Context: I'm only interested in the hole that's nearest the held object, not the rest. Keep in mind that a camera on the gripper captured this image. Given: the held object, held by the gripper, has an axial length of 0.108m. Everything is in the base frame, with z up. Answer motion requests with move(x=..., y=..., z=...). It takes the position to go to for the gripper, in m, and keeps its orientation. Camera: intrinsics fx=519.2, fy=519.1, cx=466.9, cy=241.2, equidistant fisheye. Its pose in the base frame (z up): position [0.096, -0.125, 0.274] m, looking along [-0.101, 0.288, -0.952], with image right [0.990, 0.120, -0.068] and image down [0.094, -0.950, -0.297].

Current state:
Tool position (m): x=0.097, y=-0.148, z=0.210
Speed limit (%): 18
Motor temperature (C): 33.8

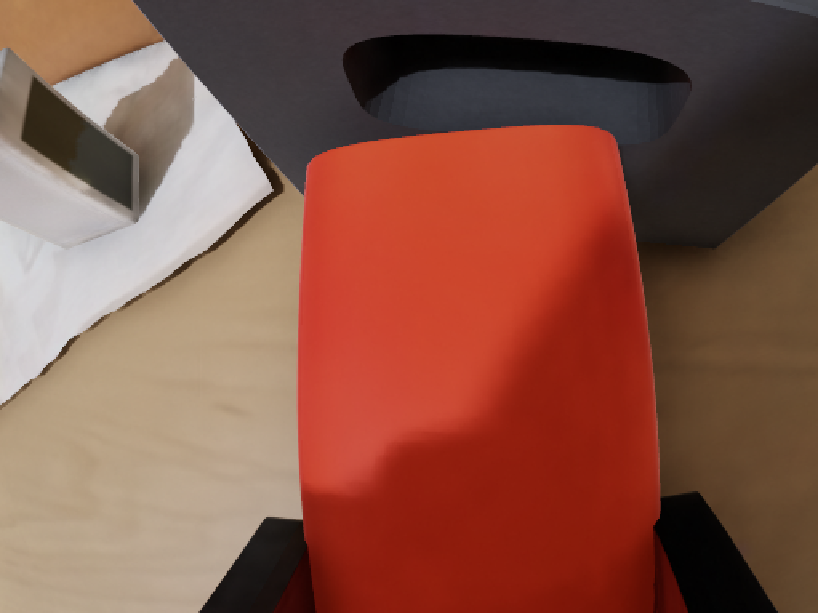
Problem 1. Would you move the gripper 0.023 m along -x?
move(x=0.074, y=-0.148, z=0.210)

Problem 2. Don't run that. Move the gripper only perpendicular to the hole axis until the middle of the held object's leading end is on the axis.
move(x=0.103, y=-0.148, z=0.219)
